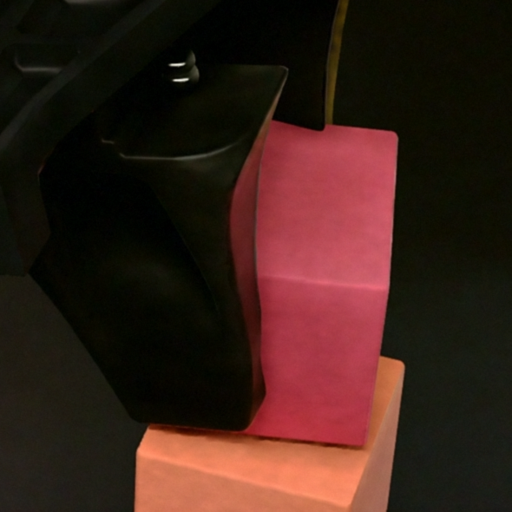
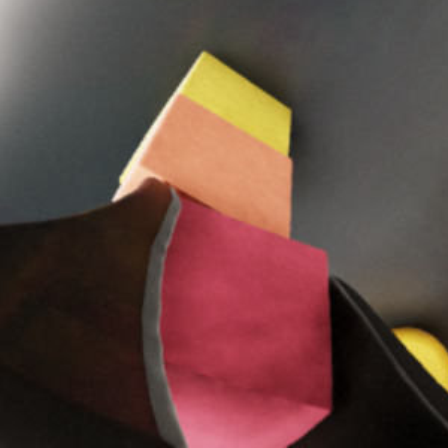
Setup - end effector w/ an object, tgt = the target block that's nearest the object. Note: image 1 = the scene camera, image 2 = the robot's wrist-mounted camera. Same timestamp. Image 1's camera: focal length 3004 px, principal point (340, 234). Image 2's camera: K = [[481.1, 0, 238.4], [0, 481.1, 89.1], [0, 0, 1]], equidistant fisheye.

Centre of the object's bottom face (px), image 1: (268, 357)
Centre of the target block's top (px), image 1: (273, 404)
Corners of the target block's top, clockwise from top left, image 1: (200, 308), (408, 359), (351, 507), (133, 452)
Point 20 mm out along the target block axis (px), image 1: (281, 313)
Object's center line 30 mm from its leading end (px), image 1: (277, 218)
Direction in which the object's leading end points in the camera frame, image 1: [-0.06, 0.74, 0.67]
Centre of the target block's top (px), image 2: (175, 261)
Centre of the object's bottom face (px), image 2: (211, 277)
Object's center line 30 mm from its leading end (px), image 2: (182, 399)
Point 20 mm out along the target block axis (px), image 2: (151, 333)
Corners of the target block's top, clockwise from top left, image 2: (136, 162), (292, 250), (205, 334), (75, 265)
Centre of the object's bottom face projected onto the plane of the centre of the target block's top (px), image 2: (213, 269)
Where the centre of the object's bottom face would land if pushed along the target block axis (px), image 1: (267, 368)
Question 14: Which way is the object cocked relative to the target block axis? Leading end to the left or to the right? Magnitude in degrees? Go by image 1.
Right, 0.5°
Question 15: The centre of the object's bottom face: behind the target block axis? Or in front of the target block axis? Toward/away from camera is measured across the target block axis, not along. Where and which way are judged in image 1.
Behind
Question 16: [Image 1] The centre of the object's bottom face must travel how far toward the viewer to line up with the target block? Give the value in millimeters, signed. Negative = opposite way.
+8
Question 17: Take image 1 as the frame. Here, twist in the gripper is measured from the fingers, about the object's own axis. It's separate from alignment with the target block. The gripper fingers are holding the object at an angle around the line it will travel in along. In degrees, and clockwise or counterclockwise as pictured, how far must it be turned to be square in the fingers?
11.4 degrees, clockwise
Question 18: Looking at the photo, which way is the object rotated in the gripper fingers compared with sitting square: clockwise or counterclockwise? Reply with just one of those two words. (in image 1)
counterclockwise
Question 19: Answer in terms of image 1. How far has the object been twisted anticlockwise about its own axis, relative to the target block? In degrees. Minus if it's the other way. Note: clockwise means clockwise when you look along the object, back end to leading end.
+10.7
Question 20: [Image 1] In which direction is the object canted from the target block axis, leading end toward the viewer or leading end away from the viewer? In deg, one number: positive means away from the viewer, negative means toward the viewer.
+0.4
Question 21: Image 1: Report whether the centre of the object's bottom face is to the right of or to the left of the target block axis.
Left
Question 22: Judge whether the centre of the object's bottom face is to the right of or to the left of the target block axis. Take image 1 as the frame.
Left
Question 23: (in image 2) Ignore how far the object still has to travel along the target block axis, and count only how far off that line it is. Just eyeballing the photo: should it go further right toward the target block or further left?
It should go further left.
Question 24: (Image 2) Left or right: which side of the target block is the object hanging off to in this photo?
right
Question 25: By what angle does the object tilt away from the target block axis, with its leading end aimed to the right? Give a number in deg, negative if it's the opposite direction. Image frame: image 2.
+0.3
